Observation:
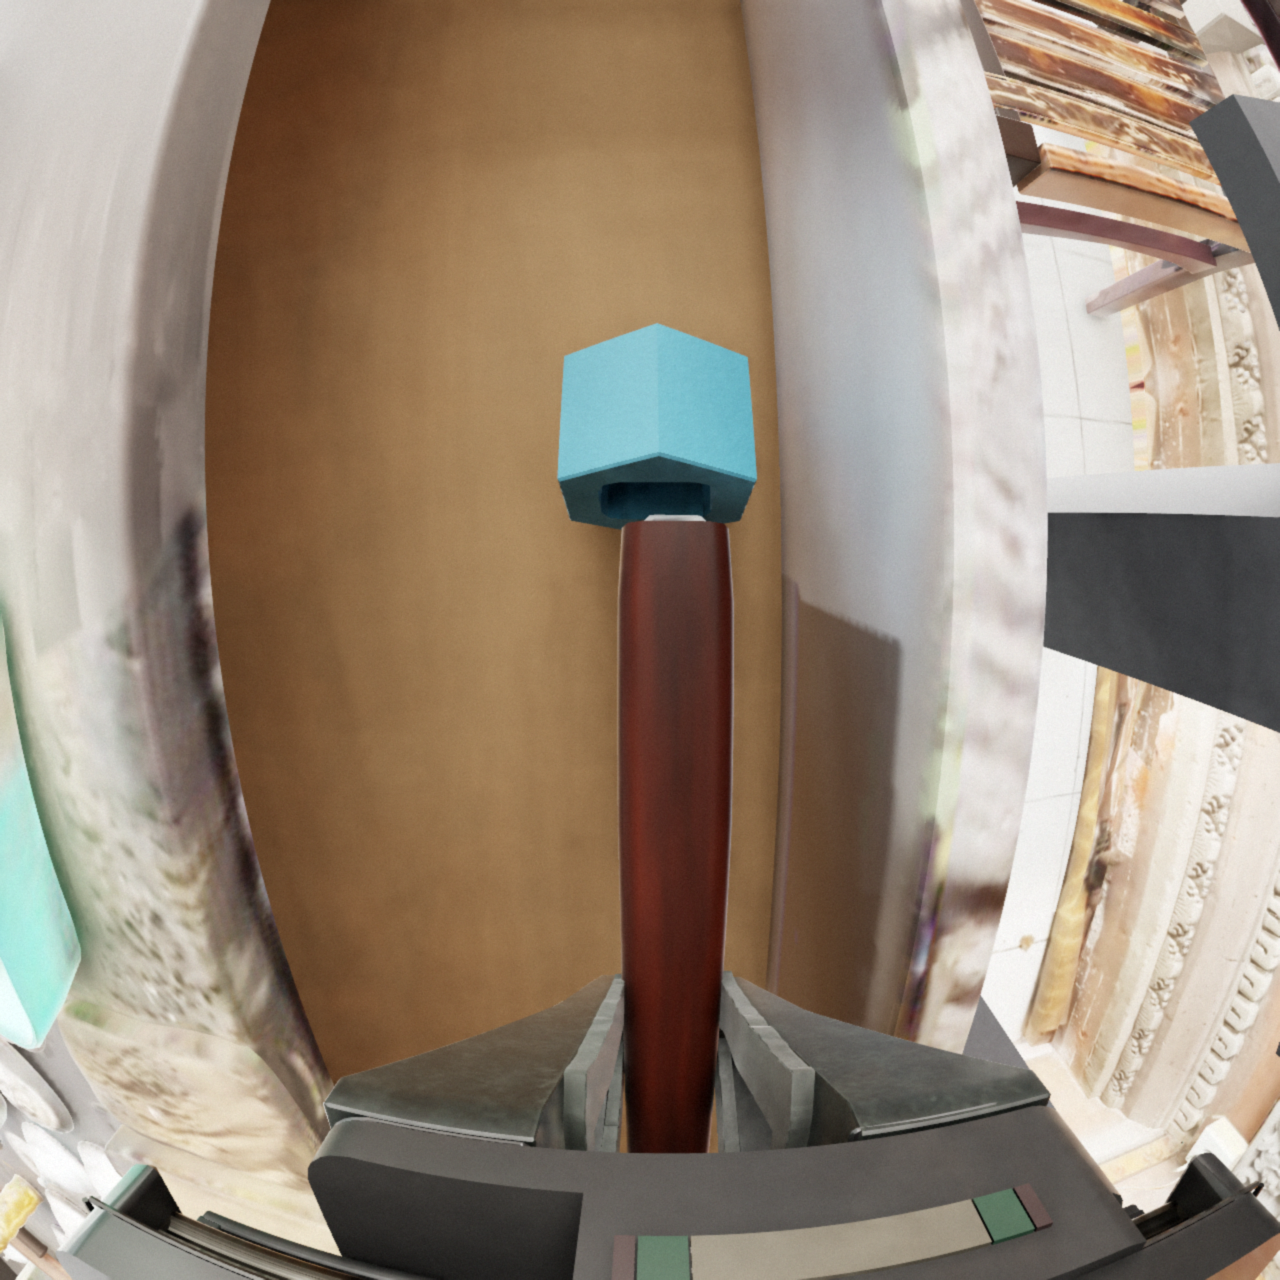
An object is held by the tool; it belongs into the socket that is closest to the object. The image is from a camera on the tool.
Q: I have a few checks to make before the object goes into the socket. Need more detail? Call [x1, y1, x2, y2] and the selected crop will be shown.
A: [380, 290, 1030, 940]
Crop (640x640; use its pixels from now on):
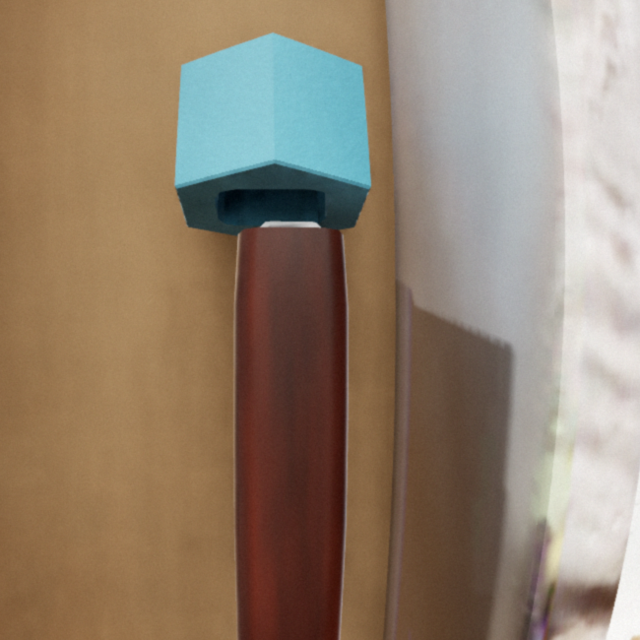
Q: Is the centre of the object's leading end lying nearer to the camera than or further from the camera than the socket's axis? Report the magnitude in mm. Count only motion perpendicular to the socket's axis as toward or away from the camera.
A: nearer, 7.9 mm
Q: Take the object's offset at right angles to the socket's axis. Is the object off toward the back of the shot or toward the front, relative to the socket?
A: Toward the front
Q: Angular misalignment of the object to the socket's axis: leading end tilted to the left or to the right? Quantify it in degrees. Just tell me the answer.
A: right, 1 degree
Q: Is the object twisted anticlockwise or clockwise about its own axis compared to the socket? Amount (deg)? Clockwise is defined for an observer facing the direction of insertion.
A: anticlockwise, 1 degree
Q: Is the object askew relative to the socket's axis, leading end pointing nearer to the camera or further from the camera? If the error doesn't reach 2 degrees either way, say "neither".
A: neither
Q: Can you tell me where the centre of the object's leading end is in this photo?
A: [290, 228]
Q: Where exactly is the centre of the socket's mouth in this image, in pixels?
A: [272, 208]
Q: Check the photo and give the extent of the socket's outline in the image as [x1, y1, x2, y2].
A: [214, 189, 330, 225]
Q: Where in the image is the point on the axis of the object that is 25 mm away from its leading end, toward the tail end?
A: [290, 353]
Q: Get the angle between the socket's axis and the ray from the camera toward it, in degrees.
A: 68 degrees
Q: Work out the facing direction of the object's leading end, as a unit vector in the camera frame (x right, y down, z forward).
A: [0.01, -0.98, 0.18]
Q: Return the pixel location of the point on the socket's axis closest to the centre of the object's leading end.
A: [272, 241]
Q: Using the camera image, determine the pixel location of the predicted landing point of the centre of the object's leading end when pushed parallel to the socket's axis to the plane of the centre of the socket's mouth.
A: [289, 193]
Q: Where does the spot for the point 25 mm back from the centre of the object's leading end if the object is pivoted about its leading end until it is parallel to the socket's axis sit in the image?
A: [291, 353]
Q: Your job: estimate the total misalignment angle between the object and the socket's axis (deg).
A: 1 degree
